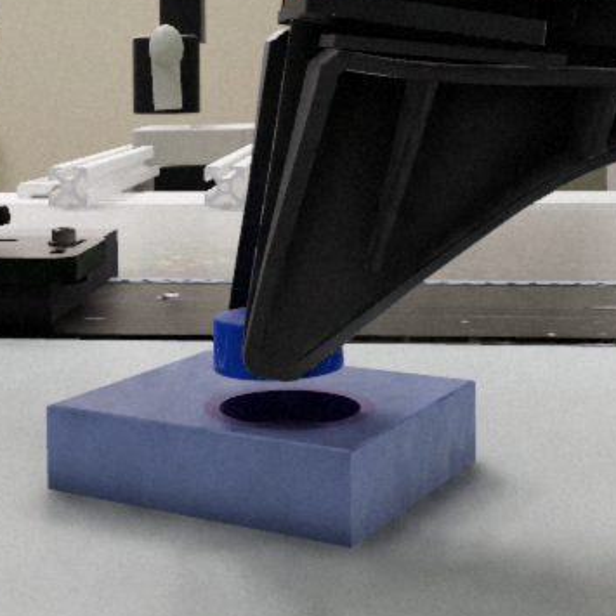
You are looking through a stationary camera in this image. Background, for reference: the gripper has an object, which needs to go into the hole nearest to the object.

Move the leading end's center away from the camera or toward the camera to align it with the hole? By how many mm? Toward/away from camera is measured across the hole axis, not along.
Away, 0.3 mm
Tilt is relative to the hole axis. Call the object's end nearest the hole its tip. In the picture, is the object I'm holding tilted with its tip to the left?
No
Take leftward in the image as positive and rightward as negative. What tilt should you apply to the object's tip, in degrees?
2°
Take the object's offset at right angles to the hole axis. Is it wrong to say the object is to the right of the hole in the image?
Yes
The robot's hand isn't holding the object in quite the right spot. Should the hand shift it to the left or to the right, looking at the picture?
It should shift it to the right.
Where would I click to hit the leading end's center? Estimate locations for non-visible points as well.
(279, 366)
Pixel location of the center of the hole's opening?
(289, 406)
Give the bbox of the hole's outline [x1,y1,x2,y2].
[219, 389, 360, 425]
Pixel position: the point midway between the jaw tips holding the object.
(295, 360)
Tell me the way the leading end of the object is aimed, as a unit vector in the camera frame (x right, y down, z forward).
[0.05, 1.00, 0.02]
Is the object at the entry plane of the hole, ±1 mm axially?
No
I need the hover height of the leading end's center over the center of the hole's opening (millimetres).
9.6 mm
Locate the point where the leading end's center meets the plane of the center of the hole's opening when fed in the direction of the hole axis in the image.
(279, 407)
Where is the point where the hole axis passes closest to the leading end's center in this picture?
(289, 365)
